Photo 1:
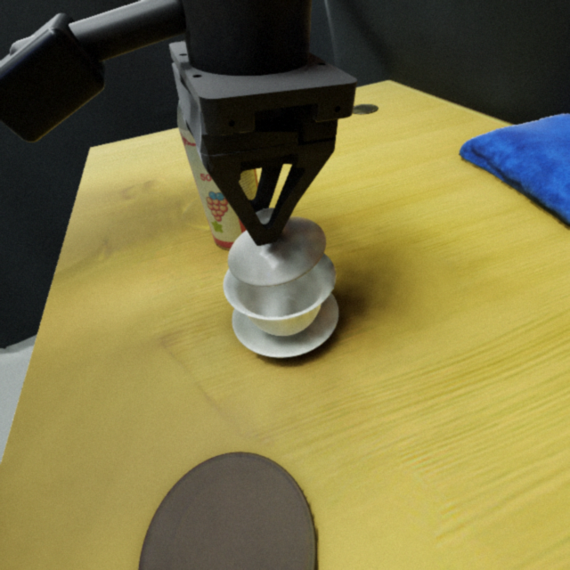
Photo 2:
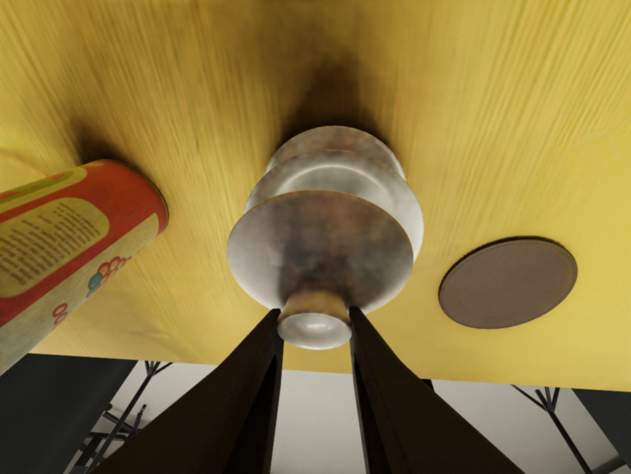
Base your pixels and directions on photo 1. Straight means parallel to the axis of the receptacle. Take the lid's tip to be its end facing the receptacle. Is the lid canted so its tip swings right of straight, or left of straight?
Right

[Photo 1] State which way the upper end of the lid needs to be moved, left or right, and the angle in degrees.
Right, 8 degrees

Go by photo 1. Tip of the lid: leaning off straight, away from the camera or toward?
Away

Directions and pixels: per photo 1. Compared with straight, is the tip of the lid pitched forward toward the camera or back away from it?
The tip is pitched back away from the camera.

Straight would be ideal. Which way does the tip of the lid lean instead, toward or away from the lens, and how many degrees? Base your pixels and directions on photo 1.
Away from the lens, 3°

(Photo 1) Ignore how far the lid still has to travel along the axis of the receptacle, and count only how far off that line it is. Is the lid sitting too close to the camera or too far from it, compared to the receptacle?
Too far

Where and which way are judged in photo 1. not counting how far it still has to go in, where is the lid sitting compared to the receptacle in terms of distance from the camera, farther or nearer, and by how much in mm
farther, 4.7 mm

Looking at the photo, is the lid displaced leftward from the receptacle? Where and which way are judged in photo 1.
No
